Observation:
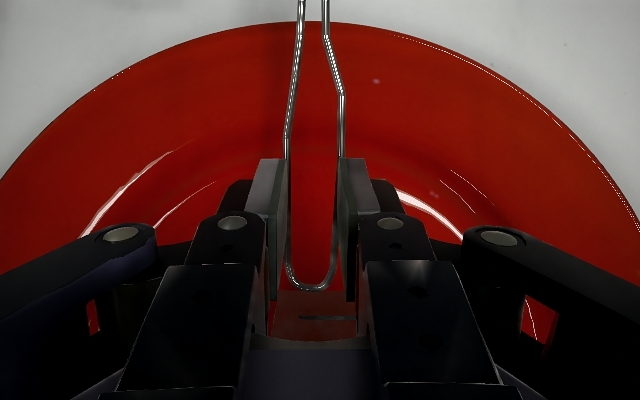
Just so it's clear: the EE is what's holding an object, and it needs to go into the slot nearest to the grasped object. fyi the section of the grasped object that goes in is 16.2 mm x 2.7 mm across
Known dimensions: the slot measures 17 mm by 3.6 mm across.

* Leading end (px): [308, 291]
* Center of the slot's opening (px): [329, 317]
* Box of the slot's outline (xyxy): [298, 315, 359, 320]
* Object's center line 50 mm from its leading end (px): [313, 117]
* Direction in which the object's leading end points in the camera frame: [-0.03, 0.96, 0.26]
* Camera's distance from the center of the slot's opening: 14.2 cm
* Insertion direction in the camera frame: [-0.02, 1.00, 0.09]
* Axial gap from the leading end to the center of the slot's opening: 5.2 mm
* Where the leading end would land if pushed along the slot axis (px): [308, 308]
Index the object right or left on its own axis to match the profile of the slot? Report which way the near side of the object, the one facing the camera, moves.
Right
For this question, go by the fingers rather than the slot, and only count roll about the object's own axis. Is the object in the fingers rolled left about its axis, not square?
Yes
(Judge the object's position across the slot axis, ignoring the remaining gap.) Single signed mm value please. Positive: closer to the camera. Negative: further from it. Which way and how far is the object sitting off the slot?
-7.6
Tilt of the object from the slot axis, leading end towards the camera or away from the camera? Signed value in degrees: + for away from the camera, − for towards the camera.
10
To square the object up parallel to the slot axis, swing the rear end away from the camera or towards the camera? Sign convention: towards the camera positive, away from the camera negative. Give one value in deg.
-10
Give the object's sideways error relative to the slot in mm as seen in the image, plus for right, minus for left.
-5.9 mm
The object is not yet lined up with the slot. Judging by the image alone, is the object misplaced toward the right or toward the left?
Toward the left
